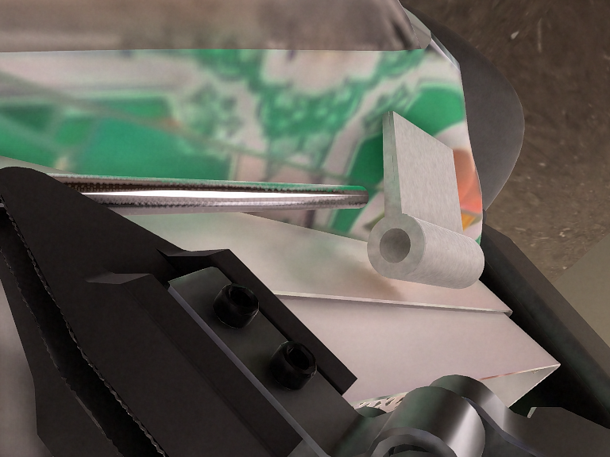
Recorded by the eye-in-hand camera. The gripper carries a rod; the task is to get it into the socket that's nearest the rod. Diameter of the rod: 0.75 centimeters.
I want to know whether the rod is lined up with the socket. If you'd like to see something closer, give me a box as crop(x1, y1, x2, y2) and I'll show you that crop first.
crop(300, 120, 520, 340)
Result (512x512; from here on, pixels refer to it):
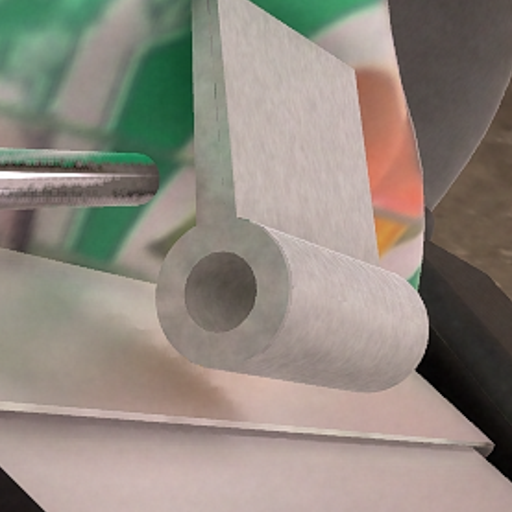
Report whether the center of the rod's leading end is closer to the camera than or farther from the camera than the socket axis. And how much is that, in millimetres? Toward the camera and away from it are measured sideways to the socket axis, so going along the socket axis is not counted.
farther, 16.9 mm
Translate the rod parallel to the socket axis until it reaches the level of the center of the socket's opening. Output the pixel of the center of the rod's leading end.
(150, 184)
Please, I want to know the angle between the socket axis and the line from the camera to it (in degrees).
31°
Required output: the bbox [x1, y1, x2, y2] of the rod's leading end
[114, 153, 159, 205]
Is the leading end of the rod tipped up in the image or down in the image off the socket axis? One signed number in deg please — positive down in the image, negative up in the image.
-10
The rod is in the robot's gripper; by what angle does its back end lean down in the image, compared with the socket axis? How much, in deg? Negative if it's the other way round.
10
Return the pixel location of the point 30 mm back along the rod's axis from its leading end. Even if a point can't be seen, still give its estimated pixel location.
(18, 178)
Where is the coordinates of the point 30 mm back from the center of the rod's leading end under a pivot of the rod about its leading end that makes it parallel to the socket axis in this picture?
(3, 130)
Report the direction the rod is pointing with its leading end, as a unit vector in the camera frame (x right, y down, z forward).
[0.58, -0.05, 0.81]
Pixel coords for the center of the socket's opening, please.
(219, 291)
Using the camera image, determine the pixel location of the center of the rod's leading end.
(136, 179)
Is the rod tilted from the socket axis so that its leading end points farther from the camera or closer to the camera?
farther
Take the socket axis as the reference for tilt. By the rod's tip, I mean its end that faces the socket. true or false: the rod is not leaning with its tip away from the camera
false
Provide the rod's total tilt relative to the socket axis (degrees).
13°
